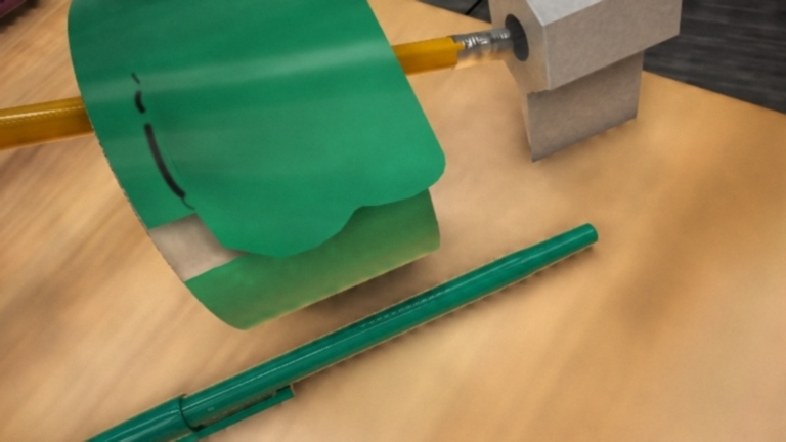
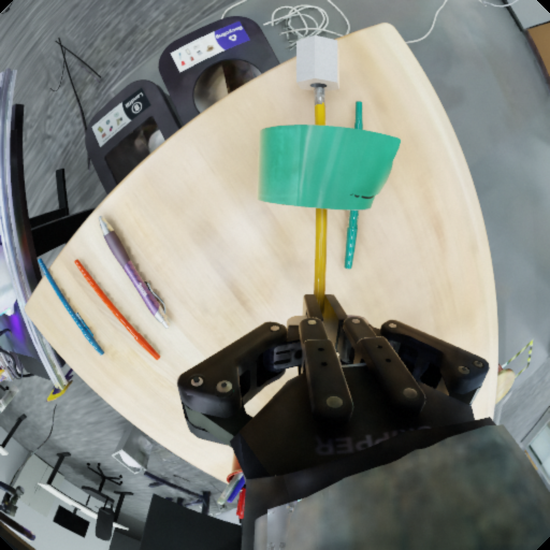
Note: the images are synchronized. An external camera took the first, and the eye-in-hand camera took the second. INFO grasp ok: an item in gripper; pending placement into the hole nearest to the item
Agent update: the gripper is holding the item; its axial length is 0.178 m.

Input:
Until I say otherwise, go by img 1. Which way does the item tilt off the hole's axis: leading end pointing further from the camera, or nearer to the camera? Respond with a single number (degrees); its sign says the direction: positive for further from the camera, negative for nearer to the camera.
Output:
12
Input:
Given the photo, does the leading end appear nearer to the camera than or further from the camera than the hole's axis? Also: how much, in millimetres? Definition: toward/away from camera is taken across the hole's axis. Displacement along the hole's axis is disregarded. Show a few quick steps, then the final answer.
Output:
Img 1: leading end at [504, 44], hole at [516, 38]
Img 2: leading end at [319, 89], hole at [318, 85]
Let g be the gap along the axis, d the offset away from img 1's camera, and s the offset downward in img 1
s ≈ 0.2 mm
In img 1 it looks 3.0 mm out along the axis: 0.93 g + 0.37 d = 3.0
In img 2 it looks 0.7 mm across the axis (right is positive): -0.79 d + 0.61 s = 0.7
Solving: g = 3.5 mm, d = -0.7 mm
So: 0.7 mm nearer
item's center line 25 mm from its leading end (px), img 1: [412, 59]
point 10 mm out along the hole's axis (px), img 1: [480, 53]
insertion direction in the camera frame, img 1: [0.91, -0.40, 0.05]
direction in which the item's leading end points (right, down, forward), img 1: [0.92, -0.25, 0.30]
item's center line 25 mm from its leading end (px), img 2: [320, 118]
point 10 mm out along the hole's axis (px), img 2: [318, 97]
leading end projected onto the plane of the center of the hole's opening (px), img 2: [319, 85]
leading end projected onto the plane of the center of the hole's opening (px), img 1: [517, 38]
